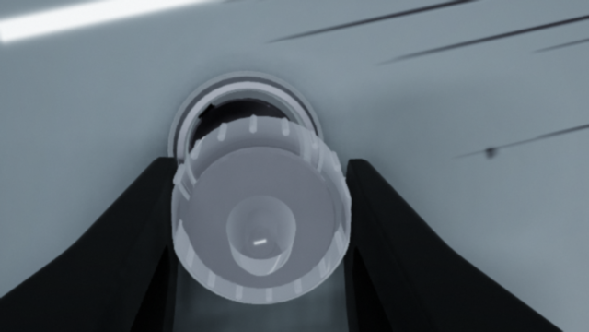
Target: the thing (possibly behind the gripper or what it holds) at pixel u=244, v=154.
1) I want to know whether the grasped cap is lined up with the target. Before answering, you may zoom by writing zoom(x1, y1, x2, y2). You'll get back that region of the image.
zoom(120, 52, 400, 332)
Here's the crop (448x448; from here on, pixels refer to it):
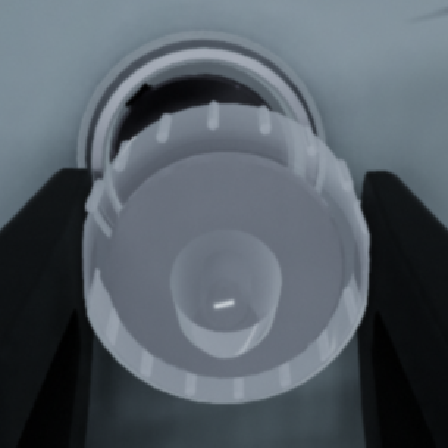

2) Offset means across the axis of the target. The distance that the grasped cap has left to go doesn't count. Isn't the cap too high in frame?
No

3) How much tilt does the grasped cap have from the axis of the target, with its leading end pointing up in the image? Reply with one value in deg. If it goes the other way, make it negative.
11

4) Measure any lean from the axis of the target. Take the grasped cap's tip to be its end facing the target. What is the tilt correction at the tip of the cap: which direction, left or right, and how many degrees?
Left, 3°

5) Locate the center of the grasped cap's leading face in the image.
[226, 235]

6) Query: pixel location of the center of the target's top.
[198, 163]

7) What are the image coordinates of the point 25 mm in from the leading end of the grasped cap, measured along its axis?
[225, 335]

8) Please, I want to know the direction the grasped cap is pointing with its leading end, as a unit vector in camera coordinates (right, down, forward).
[-0.05, -0.30, 0.95]

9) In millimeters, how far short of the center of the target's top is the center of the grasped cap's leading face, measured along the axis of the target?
Hard to tell from nearly end-on: about 0 to 13 mm. A side view would settle it.

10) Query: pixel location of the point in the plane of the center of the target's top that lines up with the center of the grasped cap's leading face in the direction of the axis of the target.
[224, 229]

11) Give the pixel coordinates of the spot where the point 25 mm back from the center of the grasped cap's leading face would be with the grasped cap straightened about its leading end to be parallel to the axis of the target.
[243, 284]
